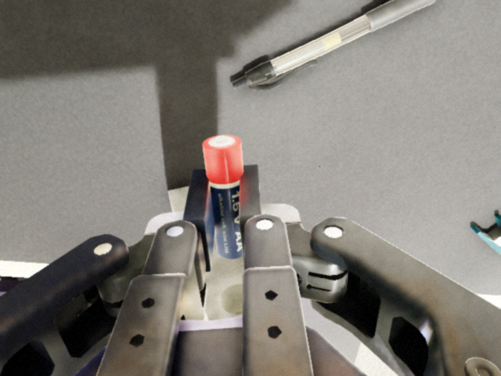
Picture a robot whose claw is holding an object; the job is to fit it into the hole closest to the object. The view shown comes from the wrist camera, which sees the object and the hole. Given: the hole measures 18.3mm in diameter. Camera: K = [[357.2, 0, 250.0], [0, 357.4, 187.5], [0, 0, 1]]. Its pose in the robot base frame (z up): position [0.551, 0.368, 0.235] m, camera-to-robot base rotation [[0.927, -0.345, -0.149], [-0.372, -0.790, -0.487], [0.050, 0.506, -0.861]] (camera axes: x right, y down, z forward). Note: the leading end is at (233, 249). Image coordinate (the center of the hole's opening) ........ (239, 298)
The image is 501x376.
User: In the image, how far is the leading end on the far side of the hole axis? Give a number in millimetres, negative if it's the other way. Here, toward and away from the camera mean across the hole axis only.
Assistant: 1.9
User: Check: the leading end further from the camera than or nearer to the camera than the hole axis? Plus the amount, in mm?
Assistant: further, 1.9 mm
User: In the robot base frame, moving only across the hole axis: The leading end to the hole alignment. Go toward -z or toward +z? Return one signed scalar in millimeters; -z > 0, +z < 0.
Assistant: -1.9
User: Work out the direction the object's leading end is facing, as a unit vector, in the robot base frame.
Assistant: [-0.32, -0.95, 0.02]
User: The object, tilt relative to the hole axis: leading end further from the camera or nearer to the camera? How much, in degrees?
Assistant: nearer, 1.4°
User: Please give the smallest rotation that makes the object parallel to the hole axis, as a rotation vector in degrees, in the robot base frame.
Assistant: [1, 0, 0]
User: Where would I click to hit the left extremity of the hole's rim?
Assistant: (219, 301)
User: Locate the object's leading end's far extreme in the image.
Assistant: (232, 239)
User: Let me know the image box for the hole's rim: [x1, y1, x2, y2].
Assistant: [219, 283, 259, 314]
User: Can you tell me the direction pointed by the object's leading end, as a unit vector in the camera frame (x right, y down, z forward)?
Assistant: [0.06, 0.87, 0.49]
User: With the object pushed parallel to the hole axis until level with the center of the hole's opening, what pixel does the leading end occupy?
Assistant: (237, 295)
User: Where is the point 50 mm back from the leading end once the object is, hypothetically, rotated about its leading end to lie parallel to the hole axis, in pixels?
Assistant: (221, 141)
